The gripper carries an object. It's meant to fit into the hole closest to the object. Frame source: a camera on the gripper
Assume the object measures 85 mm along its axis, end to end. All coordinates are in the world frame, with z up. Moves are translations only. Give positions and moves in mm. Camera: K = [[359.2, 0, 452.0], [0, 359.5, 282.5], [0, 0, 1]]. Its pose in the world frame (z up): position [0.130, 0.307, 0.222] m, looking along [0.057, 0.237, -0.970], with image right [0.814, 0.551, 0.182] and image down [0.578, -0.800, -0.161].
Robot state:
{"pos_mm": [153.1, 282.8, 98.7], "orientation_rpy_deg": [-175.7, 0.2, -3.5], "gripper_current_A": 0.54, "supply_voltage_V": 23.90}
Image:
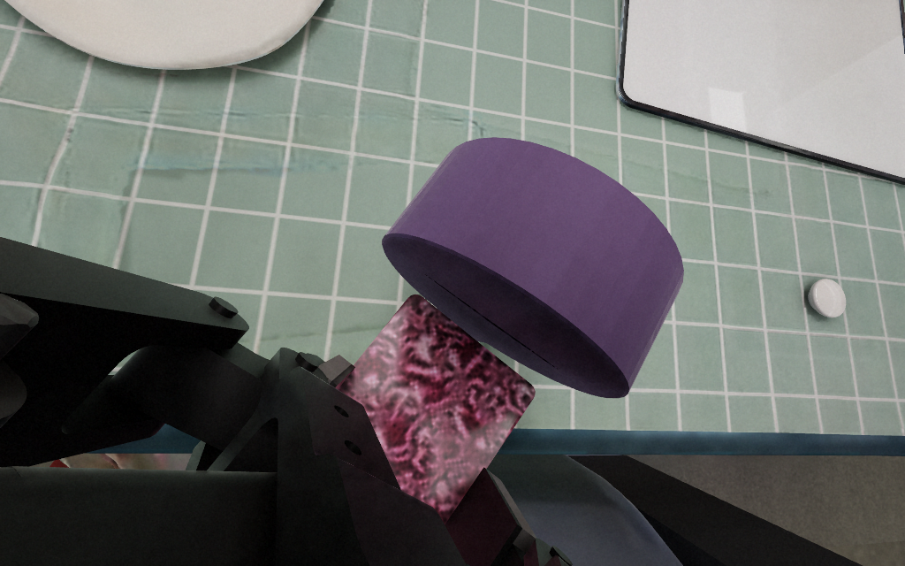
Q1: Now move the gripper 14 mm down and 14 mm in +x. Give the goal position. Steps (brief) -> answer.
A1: Now at [153.1, 282.8, 98.7]
Move by [14.0, 0.0, -14.0]
x: 153.1 + 14.0 = 167.1
y: 282.8 + 0.0 = 282.8
z: 98.7 - 14.0 = 84.7
Answer: [167.1, 282.8, 84.7]
